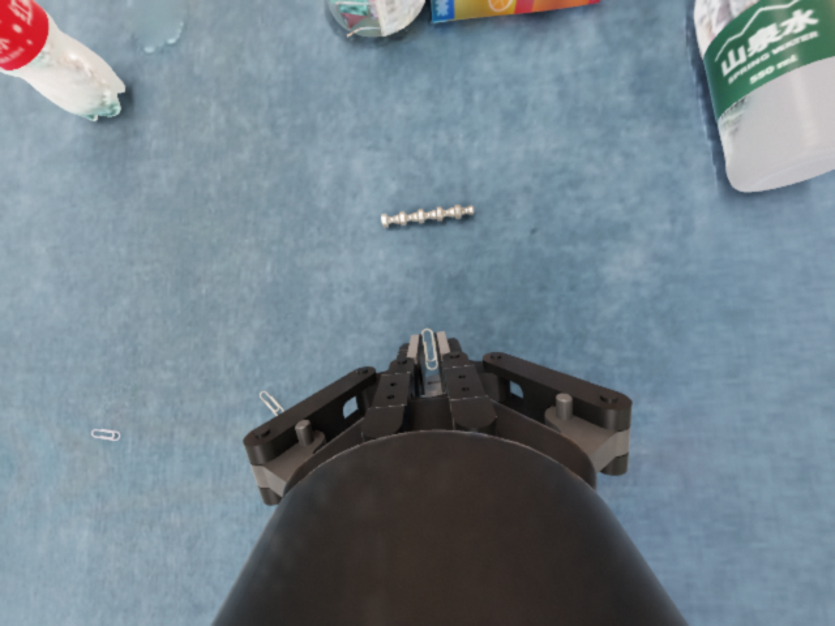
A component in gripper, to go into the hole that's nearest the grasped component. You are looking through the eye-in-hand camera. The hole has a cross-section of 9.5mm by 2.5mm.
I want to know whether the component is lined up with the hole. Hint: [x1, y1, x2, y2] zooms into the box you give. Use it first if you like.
[350, 270, 490, 410]
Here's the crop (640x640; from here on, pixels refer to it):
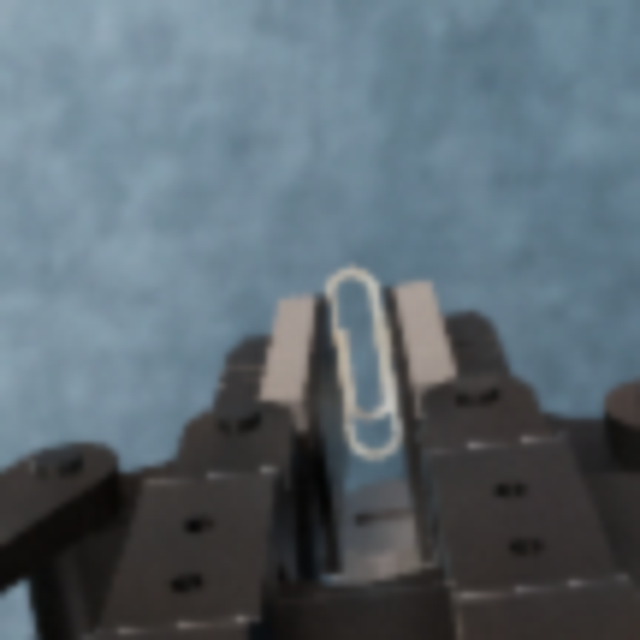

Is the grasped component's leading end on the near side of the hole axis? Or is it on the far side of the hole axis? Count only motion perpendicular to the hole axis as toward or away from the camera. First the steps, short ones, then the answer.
Leading end at [377, 457], hole at [386, 515]
Gap along the axis ≈ 8.1 mm
Pushed straight in, it lands at [386, 506]
Its miss has a component of 9.3 px to the far side
Scale that way ≈ 3.99 px/mm
Offset = 9.3 / 3.99 = 2.3 mm
Answer: far side

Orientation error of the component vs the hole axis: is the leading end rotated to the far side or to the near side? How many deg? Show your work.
Leading end at [377, 457]
20 mm back along its center line: [360, 326]
If it were straight, that would be at [355, 331]
The difference has a component of 4.0 px to the far side
At about 3.23 px/mm, that's 4.0 / 3.23 = 1.2 mm
Its tail end leans asin(1.2 / 20) = 3° that way, so its leading end points to the near side
Answer: near side, 3°

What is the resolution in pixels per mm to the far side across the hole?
4.0

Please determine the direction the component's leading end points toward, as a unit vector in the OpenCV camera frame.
[0.13, 0.95, 0.28]

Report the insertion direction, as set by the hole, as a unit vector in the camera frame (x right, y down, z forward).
[0.17, 0.92, 0.34]

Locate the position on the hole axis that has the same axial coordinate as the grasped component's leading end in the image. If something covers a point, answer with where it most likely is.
[378, 466]
